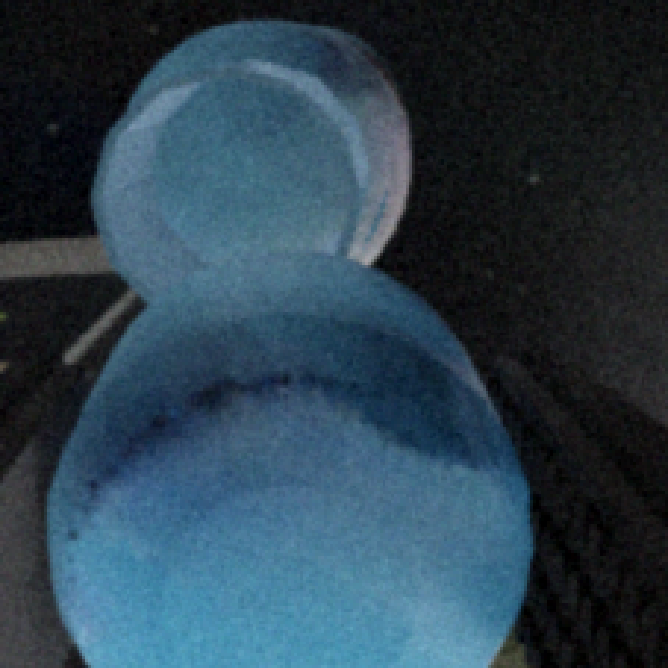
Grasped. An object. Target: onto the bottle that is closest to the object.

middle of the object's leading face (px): (288, 447)
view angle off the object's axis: 20 deg
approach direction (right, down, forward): [0.06, -0.45, 0.89]
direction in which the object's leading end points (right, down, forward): [-0.03, -0.44, 0.90]
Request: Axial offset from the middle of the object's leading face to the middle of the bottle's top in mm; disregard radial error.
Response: Hard to tell when looking along the axis: probably 23 to 38 mm. A side view would settle it.
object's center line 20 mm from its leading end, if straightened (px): (265, 533)
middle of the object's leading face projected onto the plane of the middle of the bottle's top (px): (314, 355)
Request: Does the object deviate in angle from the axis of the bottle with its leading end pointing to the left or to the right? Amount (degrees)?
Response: 5 deg left
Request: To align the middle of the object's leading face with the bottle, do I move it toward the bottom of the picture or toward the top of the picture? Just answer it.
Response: up
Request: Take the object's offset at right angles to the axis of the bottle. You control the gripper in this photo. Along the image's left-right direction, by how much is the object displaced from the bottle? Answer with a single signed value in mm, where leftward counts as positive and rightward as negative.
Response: -10.6 mm
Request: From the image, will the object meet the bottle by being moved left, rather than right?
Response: Yes
